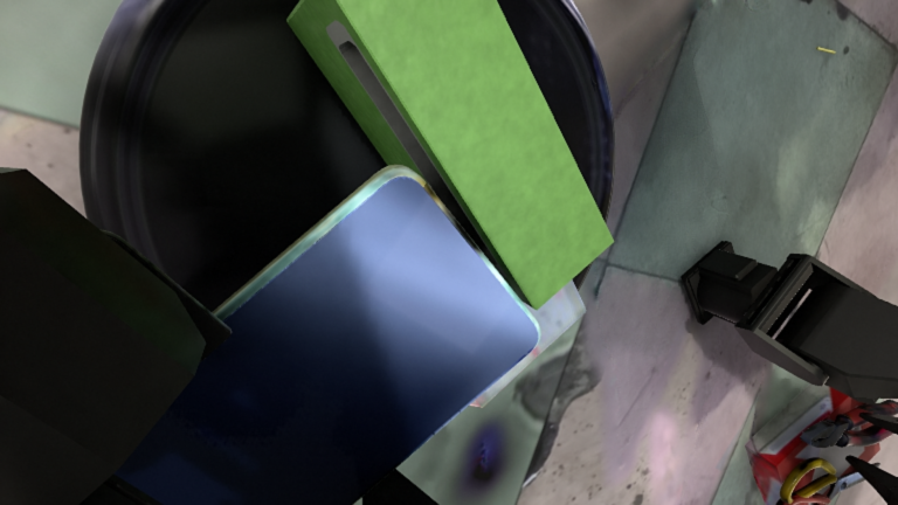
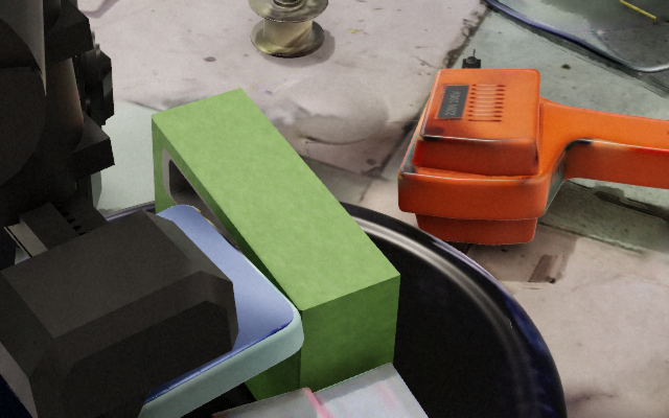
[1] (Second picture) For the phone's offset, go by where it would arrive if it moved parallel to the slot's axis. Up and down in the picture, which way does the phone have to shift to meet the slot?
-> Up
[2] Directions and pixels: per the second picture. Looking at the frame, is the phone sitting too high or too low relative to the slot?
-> Too low
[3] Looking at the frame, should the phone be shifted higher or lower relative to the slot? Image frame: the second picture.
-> Higher
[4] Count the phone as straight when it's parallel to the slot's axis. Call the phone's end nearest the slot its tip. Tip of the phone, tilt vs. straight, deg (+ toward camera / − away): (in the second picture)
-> 2°
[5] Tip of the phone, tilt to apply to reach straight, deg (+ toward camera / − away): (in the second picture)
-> -2°
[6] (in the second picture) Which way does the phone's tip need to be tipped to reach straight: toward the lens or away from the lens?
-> Away from the lens, by 2°.
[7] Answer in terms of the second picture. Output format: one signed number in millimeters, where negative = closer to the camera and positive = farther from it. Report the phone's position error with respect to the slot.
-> -31.6
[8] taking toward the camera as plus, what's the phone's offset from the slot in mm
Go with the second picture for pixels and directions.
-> +31.6 mm
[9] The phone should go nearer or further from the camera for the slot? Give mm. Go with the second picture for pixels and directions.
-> Further, 31.6 mm.
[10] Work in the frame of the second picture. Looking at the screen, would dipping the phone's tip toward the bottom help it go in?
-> Yes
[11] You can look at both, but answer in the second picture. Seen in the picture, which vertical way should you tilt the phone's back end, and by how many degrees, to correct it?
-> Up, 8°
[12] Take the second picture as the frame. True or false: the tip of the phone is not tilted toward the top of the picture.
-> False
